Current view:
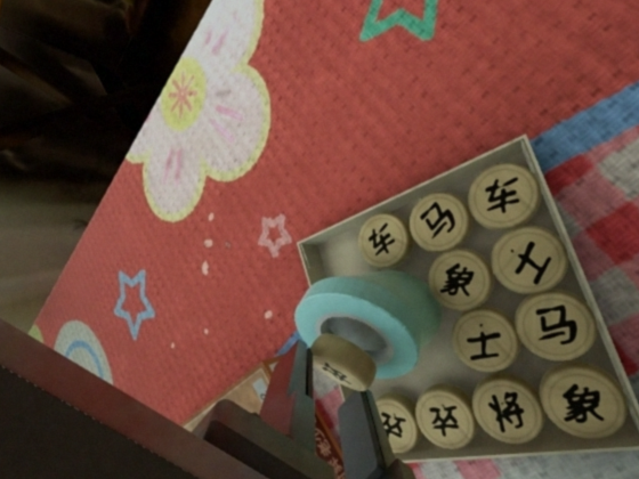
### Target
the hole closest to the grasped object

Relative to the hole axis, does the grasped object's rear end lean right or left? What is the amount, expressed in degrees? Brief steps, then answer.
Leading end at (349, 350)
10 mm back along its center line: (337, 371)
If it were straight, that would be at (340, 371)
The difference has a component of 2.7 px left
At about 2.52 px/mm, that's 2.7 / 2.52 = 1.1 mm
Its rear end leans asin(1.1 / 10) = 6° that way, so its leading end points right
So: Left, 6°
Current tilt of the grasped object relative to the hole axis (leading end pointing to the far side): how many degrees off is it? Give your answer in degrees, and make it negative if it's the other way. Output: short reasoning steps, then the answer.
If it were straight, the grasped object would be seen about 60° from end-on
It's seen about 74° from end-on
Its rear end leans 74 - 60 = 14° to the far side, so its leading end points to the near side
So: -14
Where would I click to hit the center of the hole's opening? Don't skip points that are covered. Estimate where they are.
(353, 340)
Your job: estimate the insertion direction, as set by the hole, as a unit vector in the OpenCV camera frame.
[0.34, -0.64, 0.69]
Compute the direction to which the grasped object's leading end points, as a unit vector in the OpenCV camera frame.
[0.48, -0.73, 0.49]
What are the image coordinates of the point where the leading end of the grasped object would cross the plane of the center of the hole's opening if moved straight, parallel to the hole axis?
(353, 340)
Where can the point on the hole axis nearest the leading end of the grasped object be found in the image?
(349, 350)
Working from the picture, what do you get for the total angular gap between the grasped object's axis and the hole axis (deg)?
15°
